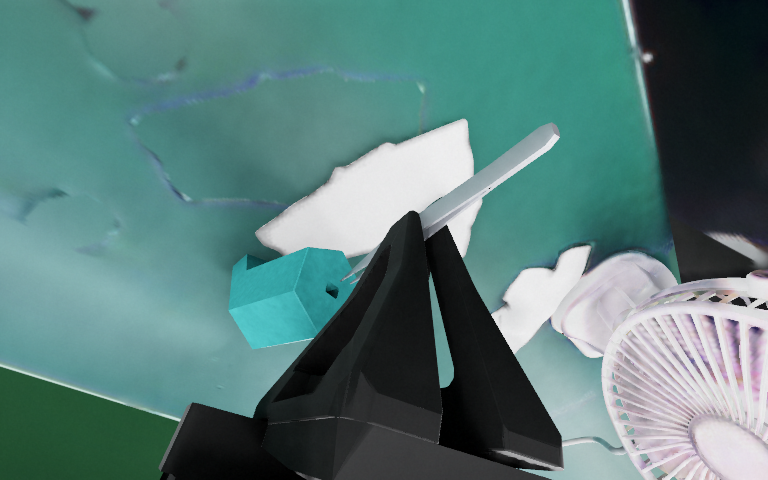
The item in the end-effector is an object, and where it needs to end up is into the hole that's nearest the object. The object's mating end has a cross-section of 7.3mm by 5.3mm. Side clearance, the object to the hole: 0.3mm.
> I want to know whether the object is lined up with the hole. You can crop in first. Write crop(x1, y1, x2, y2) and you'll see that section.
crop(300, 240, 400, 340)
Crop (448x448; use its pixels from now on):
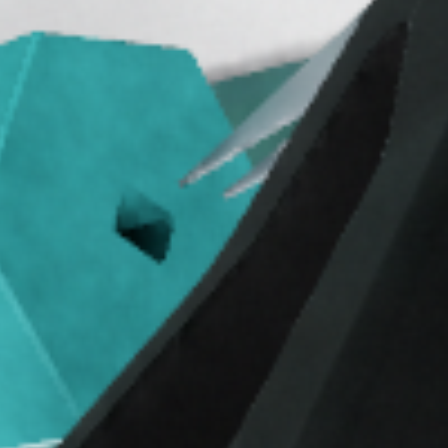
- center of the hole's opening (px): [144, 223]
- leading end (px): [203, 190]
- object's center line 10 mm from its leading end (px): [246, 158]
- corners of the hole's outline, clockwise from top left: [125, 180], [176, 217], [163, 266], [112, 230]
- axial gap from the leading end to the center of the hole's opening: 0.0029 m
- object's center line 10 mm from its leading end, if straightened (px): [274, 169]
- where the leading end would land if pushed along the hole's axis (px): [183, 196]
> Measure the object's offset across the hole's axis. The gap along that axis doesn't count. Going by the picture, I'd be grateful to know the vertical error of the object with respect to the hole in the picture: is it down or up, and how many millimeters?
Up, 1.8 mm
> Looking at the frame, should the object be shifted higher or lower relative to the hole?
Lower
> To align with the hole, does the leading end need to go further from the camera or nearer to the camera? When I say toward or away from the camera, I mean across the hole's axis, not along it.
nearer
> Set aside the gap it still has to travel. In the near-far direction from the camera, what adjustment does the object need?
Move it nearer the camera.
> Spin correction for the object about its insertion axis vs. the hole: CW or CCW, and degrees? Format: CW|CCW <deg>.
CW 10
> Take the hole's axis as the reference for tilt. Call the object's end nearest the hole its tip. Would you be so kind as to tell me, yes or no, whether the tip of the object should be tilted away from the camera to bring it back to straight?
No
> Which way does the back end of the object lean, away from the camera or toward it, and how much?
Toward the camera, 19 degrees.
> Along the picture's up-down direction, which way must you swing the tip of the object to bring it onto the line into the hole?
Upward
